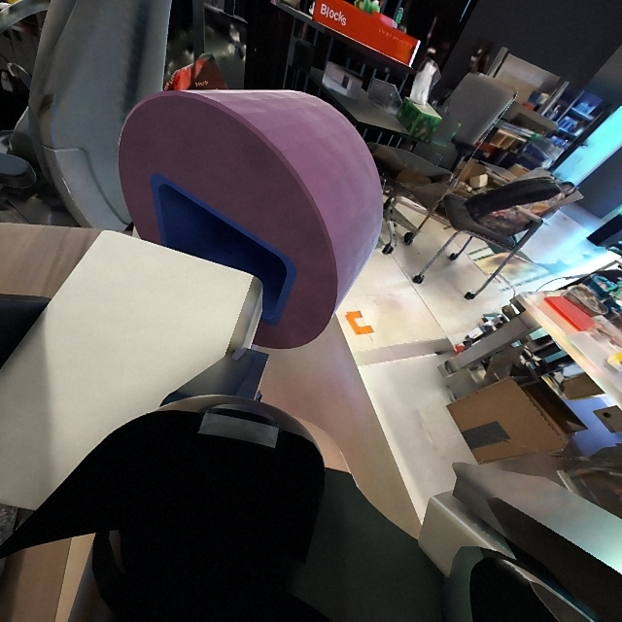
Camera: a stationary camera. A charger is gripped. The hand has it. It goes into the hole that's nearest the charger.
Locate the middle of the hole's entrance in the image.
(219, 259)
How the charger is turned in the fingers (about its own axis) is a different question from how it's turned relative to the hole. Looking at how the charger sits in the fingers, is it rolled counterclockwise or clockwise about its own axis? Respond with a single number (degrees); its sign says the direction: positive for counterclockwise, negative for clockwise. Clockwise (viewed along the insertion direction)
0
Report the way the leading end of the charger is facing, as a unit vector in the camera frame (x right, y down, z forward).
[0.21, -0.89, 0.41]
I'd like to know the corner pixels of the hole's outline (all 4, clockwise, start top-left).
(155, 177), (291, 262), (270, 323), (169, 257)
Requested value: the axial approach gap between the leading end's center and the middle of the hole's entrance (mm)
9.4 mm
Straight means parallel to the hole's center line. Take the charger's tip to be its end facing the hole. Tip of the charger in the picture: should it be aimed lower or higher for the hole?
lower
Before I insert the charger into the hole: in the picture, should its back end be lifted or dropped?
Lifted
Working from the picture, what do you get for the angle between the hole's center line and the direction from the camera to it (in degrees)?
55°
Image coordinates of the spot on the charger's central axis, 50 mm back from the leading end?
(82, 503)
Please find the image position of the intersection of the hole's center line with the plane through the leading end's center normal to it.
(195, 276)
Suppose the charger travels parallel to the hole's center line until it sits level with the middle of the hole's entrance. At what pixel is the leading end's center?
(219, 260)
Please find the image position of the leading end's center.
(194, 276)
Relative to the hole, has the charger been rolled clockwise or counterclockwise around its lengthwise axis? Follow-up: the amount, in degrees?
counterclockwise, 1°
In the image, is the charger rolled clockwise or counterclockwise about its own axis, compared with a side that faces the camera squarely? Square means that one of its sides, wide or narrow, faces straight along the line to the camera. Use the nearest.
counterclockwise
